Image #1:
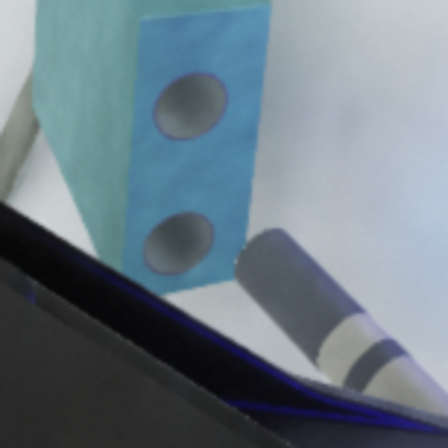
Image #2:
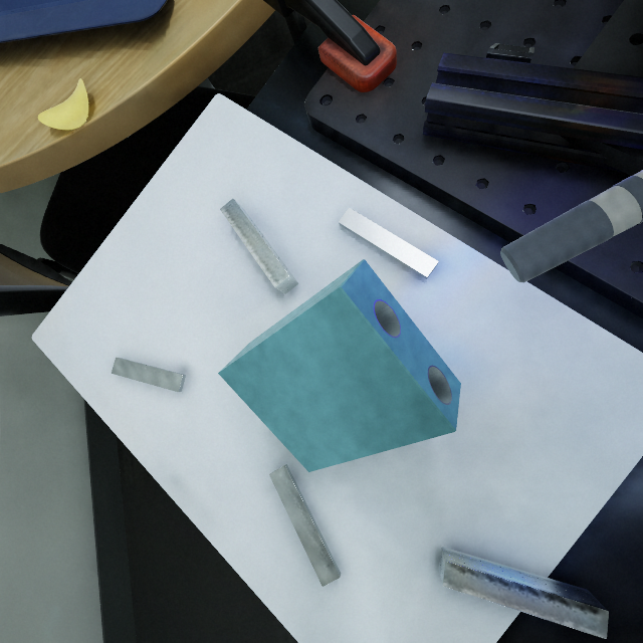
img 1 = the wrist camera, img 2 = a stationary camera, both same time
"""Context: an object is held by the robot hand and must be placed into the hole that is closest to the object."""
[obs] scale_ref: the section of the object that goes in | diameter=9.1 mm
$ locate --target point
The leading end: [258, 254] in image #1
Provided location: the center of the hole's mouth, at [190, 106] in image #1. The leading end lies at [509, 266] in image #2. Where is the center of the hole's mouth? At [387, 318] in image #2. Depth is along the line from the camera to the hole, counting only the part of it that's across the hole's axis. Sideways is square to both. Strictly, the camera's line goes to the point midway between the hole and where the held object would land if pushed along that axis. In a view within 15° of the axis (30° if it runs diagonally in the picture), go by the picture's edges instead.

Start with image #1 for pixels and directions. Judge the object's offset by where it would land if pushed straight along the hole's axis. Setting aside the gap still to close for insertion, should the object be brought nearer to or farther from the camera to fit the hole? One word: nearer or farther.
nearer
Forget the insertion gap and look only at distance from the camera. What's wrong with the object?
Too far from the camera.
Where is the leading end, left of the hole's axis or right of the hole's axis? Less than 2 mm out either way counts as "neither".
Left
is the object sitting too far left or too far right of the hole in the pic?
too far left
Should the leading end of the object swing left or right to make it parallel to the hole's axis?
Right
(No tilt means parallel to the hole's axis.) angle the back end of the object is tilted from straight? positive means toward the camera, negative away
-12.6°
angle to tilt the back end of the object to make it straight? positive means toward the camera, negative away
+12.6°
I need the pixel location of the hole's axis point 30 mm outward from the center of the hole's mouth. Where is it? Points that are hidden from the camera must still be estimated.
[263, 220]
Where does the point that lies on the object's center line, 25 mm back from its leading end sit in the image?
[381, 380]
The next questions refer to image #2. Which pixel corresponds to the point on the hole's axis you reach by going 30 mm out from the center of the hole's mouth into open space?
[490, 260]
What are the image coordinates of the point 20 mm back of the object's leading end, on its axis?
[608, 214]
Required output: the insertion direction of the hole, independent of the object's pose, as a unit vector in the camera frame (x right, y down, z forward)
[-0.67, 0.44, 0.59]
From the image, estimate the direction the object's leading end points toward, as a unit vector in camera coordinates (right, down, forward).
[-0.81, 0.48, 0.35]
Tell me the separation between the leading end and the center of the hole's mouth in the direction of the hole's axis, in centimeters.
3.27 cm
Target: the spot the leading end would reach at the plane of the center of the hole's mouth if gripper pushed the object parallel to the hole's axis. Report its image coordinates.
[393, 329]
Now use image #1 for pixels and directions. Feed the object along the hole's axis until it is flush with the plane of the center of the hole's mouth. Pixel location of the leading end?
[180, 125]
